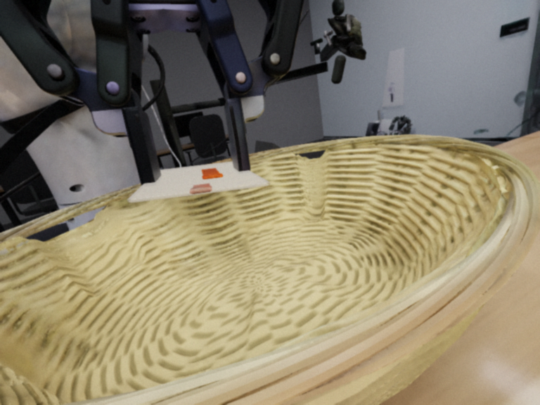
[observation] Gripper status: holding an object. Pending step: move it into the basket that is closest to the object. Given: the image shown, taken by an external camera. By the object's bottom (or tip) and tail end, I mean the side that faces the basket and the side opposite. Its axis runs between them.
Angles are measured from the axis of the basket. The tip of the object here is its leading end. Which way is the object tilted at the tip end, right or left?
Left
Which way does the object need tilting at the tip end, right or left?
Right
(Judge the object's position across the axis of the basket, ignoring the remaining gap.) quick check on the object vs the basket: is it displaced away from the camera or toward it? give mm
away from the camera, 24.4 mm
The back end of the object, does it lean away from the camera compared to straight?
Yes
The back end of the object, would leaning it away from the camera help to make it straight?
No
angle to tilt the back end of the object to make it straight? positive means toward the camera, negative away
+3°
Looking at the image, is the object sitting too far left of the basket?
Yes
